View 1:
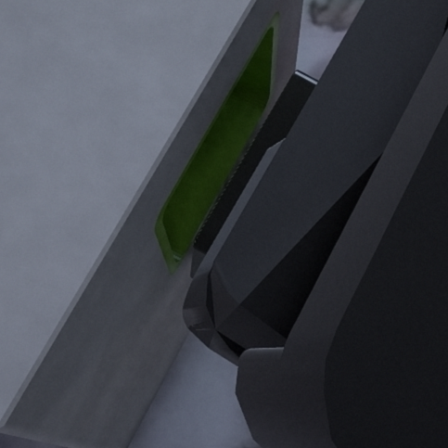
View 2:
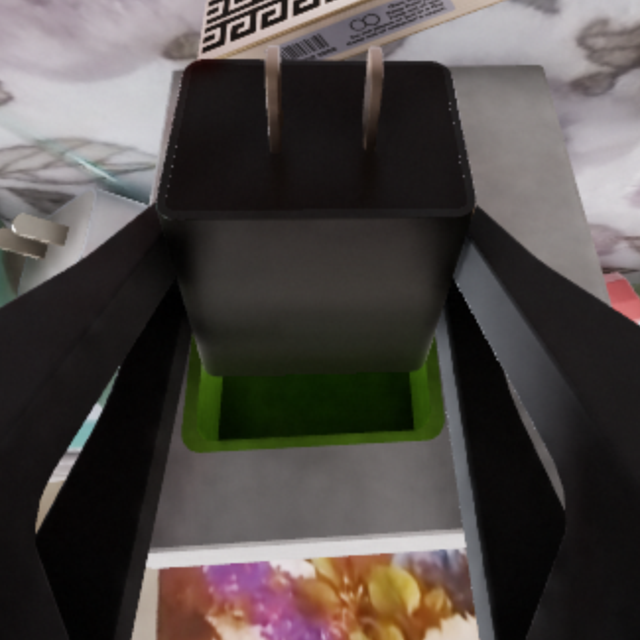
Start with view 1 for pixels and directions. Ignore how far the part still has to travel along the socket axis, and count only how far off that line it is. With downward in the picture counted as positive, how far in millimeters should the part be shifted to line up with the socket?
-3.3 mm
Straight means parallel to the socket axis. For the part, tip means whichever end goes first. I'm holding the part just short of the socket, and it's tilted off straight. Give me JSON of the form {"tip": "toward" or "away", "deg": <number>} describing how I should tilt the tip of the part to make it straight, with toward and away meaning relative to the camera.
{"tip": "away", "deg": 5}
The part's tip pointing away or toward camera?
toward
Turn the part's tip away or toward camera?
away
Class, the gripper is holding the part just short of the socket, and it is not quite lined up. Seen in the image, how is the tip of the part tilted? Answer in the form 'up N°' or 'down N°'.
up 3°
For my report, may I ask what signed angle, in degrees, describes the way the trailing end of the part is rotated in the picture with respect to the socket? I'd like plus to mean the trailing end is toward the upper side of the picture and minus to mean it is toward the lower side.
-3°
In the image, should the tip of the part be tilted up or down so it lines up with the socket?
down
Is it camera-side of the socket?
No.
